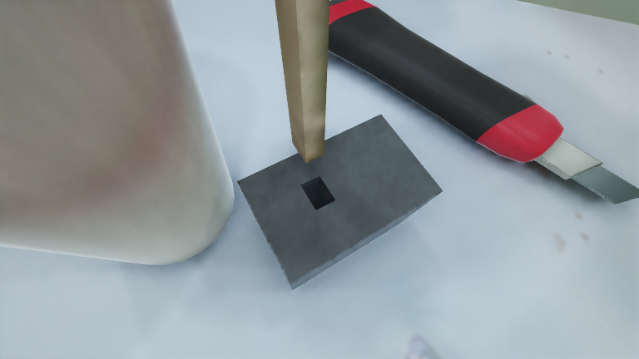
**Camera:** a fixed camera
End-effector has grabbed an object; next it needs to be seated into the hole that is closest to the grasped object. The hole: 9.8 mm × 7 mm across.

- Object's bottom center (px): (308, 149)
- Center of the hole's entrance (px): (317, 192)
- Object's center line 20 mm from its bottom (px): (305, 97)
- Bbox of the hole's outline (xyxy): [300, 175, 335, 210]
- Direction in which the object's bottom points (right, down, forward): [-0.01, 0.52, 0.86]
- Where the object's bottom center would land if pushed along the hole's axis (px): (306, 163)
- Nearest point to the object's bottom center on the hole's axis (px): (320, 181)
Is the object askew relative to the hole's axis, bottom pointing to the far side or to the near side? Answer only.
Near side
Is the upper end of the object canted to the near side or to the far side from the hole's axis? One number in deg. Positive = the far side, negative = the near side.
7
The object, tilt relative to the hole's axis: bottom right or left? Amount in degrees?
5° right
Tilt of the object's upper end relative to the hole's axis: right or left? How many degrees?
5° left
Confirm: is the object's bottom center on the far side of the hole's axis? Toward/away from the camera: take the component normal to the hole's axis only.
Yes
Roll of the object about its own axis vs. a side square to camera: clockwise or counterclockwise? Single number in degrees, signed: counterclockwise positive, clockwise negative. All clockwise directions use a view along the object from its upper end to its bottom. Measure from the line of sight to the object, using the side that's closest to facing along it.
27
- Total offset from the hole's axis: 11 mm
